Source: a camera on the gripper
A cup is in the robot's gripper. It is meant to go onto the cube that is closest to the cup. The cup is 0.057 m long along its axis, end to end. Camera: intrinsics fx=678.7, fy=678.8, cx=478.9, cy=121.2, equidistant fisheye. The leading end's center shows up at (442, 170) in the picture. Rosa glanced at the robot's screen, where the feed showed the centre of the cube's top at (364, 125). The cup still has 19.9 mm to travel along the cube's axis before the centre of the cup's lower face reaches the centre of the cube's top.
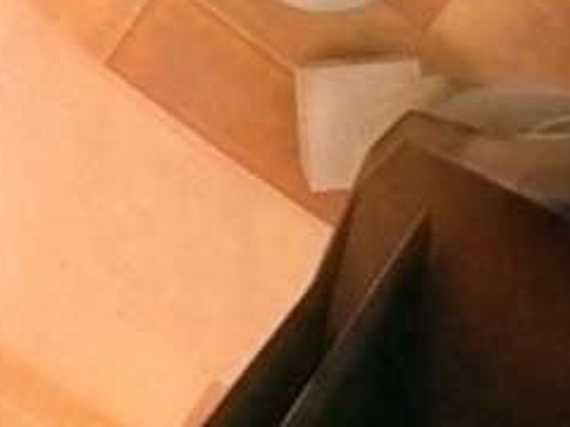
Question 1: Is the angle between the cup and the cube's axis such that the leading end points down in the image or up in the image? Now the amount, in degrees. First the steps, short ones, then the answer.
Leading end at (442, 170)
10 mm back along its center line: (458, 183)
If it were straight, that would be at (456, 179)
The difference has a component of 3.7 px down in the image
At about 4.9 px/mm, that's 3.7 / 4.9 = 0.8 mm
Its tail end leans asin(0.8 / 10) = 5° that way, so its leading end points up in the image
Answer: 5° up

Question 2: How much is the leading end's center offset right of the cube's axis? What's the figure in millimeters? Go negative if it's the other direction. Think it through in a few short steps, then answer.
Leading end at (442, 170), cube at (364, 125)
Gap along the axis ≈ 19.9 mm
Pushed straight on, it lands at (420, 154)
Its miss has a component of 55.8 px right
Scale that way ≈ 4.13 px/mm
Offset = 55.8 / 4.13 = 13.5 mm
Answer: +13.5

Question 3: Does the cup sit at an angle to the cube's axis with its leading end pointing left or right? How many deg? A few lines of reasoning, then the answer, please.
Leading end at (442, 170)
10 mm back along its center line: (458, 183)
If it were straight, that would be at (456, 179)
The difference has a component of 2.5 px right
At about 4.82 px/mm, that's 2.5 / 4.82 = 0.5 mm
Its tail end leans asin(0.5 / 10) = 3° that way, so its leading end points left
Answer: 3° left

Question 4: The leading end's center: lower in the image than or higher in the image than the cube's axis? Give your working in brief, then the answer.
Leading end at (442, 170), cube at (364, 125)
Gap along the axis ≈ 19.9 mm
Pushed straight on, it lands at (420, 154)
Its miss has a component of 31.2 px down in the image
Scale that way ≈ 4.17 px/mm
Offset = 31.2 / 4.17 = 7.5 mm
Answer: lower

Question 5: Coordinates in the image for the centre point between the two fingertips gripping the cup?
(519, 198)

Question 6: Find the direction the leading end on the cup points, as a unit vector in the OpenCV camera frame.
[-0.37, -0.20, 0.91]

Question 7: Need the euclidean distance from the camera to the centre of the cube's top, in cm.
16.0 cm

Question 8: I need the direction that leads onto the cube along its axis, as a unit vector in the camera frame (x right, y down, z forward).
[-0.32, -0.12, 0.94]
